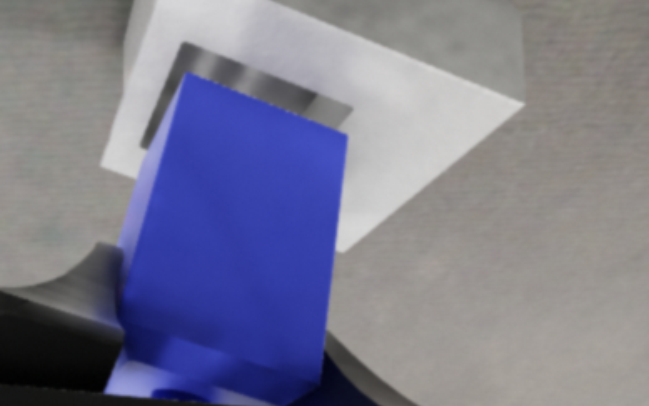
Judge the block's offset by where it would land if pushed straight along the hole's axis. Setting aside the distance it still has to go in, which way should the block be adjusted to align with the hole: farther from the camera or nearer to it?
Nearer
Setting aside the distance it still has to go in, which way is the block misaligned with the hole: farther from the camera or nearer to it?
Farther
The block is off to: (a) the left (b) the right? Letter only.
b
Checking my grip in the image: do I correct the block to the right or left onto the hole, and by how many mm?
Left, 1.2 mm
